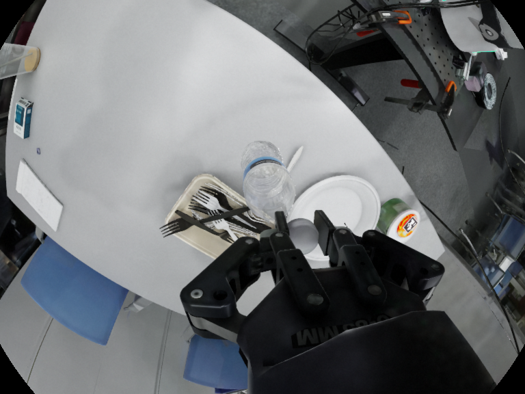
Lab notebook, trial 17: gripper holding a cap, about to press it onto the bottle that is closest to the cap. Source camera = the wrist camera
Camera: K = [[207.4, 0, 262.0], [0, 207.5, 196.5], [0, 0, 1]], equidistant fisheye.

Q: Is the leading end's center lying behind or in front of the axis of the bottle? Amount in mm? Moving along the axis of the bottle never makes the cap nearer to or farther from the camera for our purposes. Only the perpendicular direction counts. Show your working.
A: Leading end at (298, 233), bottle at (275, 216)
Gap along the axis ≈ 35.8 mm
Pushed straight on, it lands at (290, 210)
Its miss has a component of 0.5 px toward the viewer
Scale that way ≈ 0.85 px/mm
Offset = 0.5 / 0.85 = 0.6 mm
Answer: in front, 0.6 mm

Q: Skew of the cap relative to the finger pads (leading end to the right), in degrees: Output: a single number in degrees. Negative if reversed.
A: -1

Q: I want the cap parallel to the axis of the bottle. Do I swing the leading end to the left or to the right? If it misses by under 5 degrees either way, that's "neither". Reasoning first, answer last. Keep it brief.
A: Leading end at (298, 233)
10 mm back along its center line: (301, 239)
If it were straight, that would be at (301, 241)
The difference has a component of 0.0 px to the left
At about 1.27 px/mm, that's 0.0 / 1.27 = 0.0 mm
Its tail end leans asin(0.0 / 10) = 0° that way
Answer: neither

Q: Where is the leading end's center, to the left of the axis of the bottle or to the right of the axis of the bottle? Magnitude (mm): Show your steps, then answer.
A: Leading end at (298, 233), bottle at (275, 216)
Gap along the axis ≈ 35.8 mm
Pushed straight on, it lands at (290, 210)
Its miss has a component of 15.5 px to the right
Scale that way ≈ 1.03 px/mm
Offset = 15.5 / 1.03 = 15.0 mm
Answer: right, 15.0 mm

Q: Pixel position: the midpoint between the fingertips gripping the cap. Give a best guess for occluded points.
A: (298, 221)

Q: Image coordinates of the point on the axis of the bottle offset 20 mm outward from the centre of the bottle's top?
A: (278, 228)
